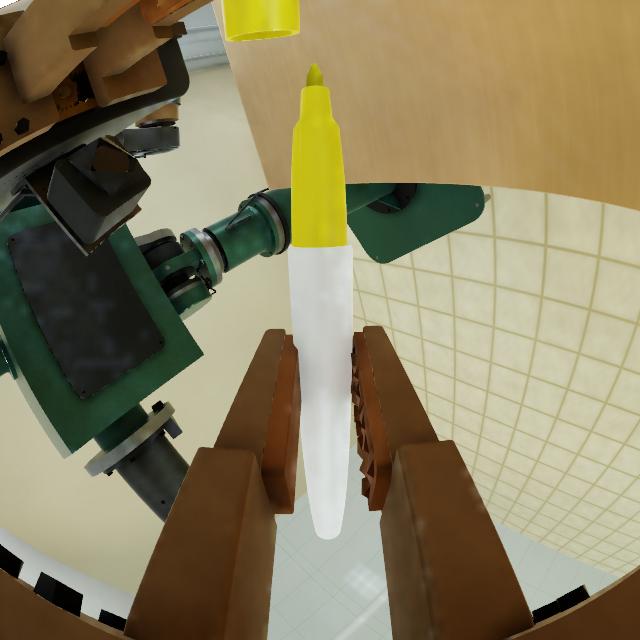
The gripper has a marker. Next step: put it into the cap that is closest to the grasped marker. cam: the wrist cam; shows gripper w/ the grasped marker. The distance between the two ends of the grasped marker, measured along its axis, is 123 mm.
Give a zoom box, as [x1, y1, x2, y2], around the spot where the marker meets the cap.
[160, 0, 430, 270]
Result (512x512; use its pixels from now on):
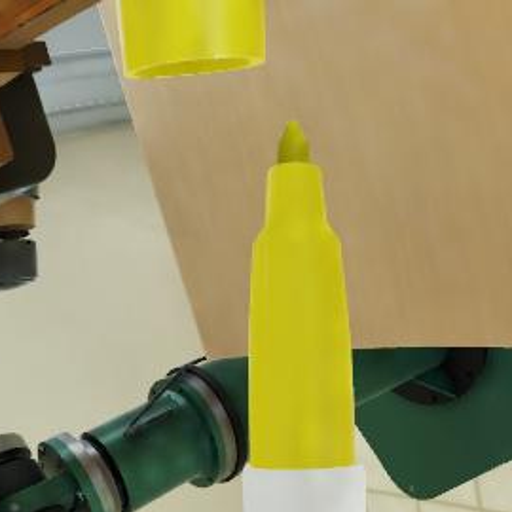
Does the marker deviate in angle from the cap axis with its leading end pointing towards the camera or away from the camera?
Away
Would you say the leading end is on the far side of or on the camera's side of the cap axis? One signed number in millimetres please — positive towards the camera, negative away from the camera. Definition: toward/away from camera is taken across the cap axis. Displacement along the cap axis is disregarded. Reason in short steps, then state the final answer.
Leading end at [292, 121], cap at [194, 67]
Gap along the axis ≈ 6.5 mm
Pushed straight in, it lands at [289, 63]
Its miss has a component of 3.1 px away from the camera
Scale that way ≈ 1.19 px/mm
Offset = 3.1 / 1.19 = 2.6 mm
=> -2.6
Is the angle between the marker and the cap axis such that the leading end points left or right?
Right
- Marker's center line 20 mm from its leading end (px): [298, 302]
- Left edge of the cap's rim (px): [133, 75]
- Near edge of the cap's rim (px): [189, 59]
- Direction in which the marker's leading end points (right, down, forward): [-0.03, -0.94, -0.33]
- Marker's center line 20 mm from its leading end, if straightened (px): [299, 298]
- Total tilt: 26°
